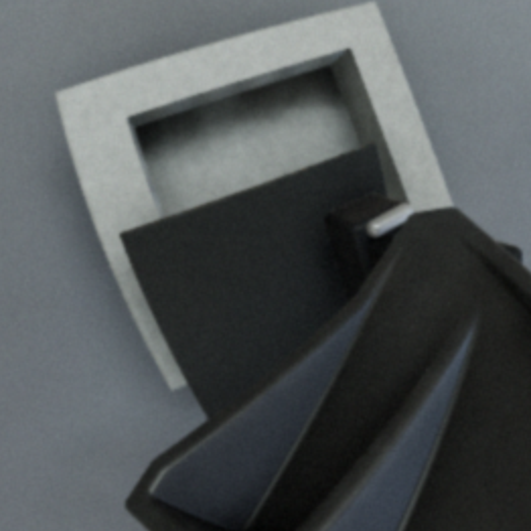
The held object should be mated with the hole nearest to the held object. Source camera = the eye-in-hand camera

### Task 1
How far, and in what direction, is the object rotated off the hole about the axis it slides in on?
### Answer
2 degrees clockwise
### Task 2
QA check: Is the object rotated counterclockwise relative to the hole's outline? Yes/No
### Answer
No
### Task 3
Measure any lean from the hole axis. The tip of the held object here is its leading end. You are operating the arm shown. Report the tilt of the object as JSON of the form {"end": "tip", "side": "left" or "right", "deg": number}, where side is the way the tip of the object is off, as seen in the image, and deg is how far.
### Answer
{"end": "tip", "side": "left", "deg": 11}
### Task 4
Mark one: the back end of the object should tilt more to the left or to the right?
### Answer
left
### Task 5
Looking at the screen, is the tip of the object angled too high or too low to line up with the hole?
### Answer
Too high
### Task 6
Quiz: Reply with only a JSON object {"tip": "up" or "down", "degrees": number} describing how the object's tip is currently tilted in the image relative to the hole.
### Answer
{"tip": "up", "degrees": 10}
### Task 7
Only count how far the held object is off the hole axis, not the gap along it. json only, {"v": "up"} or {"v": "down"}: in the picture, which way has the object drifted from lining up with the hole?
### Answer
{"v": "down"}
